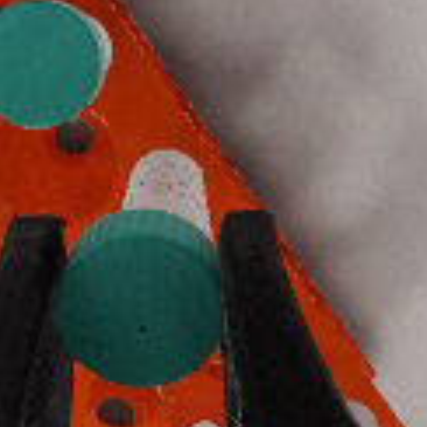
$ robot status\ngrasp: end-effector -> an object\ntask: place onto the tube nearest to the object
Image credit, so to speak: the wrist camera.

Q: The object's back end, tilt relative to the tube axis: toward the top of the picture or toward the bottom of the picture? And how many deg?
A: Down, 6°
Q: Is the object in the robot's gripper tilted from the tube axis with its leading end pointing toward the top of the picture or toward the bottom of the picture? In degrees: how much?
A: Up, 6°
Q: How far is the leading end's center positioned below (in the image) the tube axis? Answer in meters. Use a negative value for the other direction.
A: -0.0040
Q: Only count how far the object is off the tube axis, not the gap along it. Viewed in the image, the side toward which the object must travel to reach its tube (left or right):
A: Right
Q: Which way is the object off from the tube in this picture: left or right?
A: left
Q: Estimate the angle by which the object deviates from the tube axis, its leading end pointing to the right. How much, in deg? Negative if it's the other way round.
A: +1
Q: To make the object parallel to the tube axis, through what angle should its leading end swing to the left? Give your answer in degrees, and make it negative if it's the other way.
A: +1
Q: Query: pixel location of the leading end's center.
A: (144, 284)
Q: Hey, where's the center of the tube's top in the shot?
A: (162, 255)
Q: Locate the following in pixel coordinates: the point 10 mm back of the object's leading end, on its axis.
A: (141, 312)
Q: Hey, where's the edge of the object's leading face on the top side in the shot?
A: (144, 206)
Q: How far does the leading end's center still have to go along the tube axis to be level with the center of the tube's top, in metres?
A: Can't tell exactly when looking along the axis: probably 0.0180 to 0.0360 m. A side view would settle it.
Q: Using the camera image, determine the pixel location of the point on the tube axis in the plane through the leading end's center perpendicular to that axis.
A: (160, 313)
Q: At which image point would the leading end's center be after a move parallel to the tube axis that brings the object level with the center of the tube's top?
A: (149, 231)
